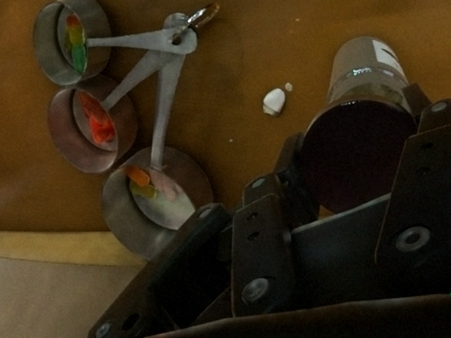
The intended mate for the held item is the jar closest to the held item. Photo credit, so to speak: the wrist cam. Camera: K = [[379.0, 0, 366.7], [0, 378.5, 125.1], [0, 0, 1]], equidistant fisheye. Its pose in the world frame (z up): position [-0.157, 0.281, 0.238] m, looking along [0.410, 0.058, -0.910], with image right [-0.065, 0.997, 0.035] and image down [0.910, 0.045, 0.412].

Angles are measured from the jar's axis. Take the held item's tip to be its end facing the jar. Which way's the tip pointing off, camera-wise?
Away from the camera.
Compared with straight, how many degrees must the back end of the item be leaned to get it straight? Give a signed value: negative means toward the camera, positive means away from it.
+8.7°
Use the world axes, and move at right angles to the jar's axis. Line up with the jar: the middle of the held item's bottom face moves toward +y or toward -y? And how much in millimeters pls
+y, 4.1 mm
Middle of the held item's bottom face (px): (364, 152)
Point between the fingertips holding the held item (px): (360, 131)
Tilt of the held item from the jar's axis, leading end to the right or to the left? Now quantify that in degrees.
Right, 0.9°
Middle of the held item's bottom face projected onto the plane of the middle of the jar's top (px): (362, 119)
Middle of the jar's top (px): (371, 120)
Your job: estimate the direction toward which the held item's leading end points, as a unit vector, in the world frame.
[0.15, 0.04, -0.99]
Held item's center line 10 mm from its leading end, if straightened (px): (364, 166)
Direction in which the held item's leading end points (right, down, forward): [-0.01, -0.27, 0.96]
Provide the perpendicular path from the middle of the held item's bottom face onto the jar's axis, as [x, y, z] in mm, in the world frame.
[0.0, 4.1, 0.0]
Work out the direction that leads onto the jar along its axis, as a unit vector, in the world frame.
[0.00, 0.00, -1.00]
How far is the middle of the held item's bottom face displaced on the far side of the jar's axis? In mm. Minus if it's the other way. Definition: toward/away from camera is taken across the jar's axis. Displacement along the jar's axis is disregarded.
-0.5
